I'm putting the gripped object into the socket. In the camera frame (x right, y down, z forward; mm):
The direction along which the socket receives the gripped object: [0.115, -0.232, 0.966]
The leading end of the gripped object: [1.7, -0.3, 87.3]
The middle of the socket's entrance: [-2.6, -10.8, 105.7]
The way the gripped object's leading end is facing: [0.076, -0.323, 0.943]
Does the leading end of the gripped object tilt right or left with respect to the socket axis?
Left
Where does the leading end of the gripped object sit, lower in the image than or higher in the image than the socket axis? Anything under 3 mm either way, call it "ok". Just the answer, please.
Lower
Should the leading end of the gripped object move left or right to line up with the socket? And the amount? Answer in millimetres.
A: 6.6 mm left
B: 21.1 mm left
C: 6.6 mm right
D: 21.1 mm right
A
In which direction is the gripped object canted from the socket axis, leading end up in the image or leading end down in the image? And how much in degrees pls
Up, 5°
